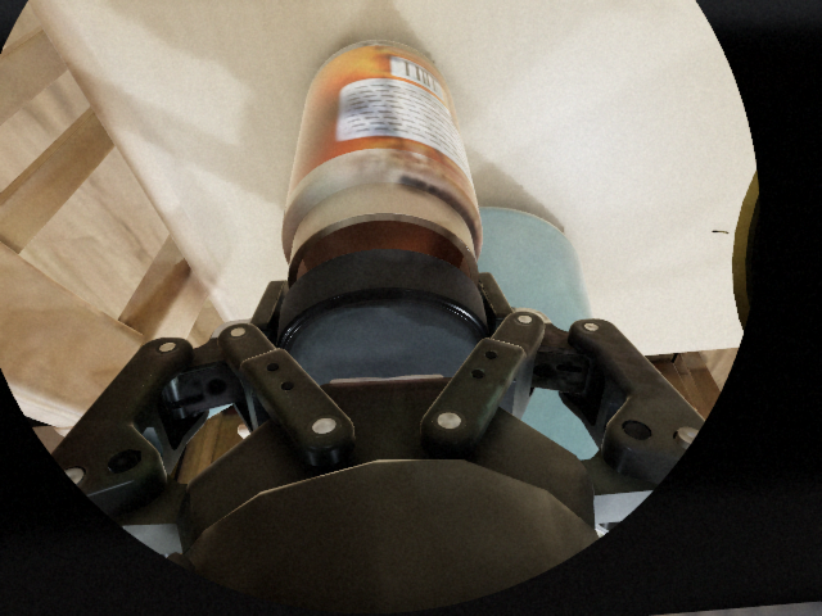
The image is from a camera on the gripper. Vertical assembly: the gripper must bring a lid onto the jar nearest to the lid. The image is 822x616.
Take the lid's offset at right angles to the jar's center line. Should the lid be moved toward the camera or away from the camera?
toward the camera
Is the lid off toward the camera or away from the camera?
away from the camera
